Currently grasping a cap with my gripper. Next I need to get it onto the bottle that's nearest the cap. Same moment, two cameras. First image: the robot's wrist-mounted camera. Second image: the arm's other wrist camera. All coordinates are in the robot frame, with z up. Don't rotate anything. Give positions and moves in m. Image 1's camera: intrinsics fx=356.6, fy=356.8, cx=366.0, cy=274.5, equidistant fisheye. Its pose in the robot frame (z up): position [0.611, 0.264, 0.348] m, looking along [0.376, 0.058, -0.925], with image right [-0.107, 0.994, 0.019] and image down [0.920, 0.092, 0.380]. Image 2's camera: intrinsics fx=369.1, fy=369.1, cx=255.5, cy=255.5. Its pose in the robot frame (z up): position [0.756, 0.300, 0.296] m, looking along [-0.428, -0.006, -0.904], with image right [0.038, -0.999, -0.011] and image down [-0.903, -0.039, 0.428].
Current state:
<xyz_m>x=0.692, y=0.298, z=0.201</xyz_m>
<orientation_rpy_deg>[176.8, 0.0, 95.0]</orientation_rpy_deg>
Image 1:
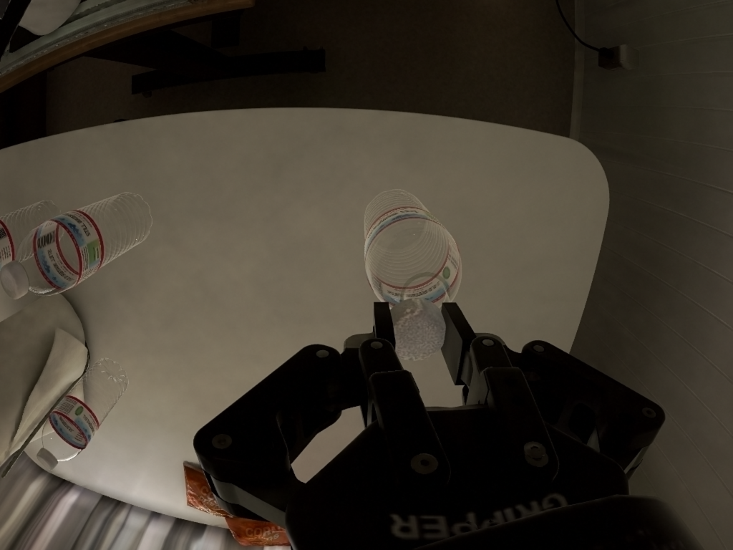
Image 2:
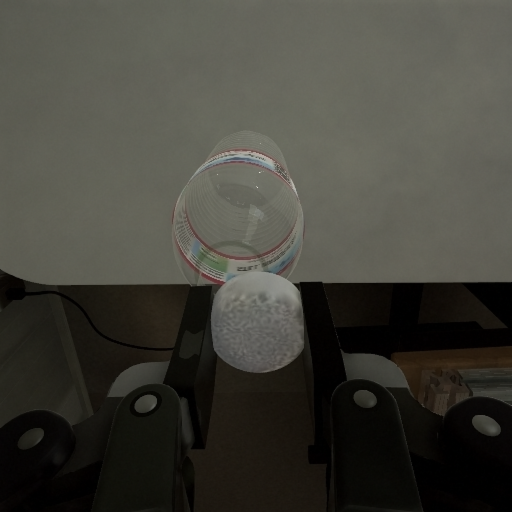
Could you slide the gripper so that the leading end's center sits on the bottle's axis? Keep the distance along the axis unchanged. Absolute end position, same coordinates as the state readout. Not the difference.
x=0.690, y=0.308, z=0.201
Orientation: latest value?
[176.8, 0.0, 95.0]
